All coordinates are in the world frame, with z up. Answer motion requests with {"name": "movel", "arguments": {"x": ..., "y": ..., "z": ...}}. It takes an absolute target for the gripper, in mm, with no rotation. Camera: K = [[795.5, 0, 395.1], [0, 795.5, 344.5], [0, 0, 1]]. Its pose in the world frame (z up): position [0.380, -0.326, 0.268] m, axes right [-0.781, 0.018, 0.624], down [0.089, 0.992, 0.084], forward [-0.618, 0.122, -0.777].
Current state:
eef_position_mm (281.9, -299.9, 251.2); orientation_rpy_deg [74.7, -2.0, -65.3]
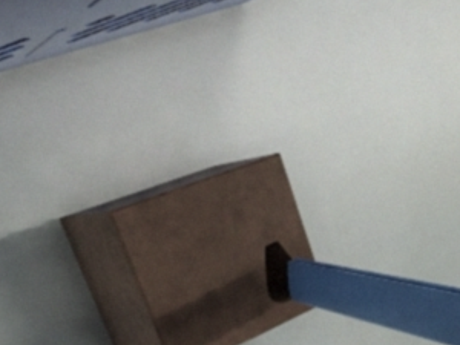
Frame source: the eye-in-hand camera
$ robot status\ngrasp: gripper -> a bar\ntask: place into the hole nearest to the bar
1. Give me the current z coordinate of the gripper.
251.2 mm
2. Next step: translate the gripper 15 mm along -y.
{"name": "movel", "arguments": {"x": 281.9, "y": -314.9, "z": 251.2}}
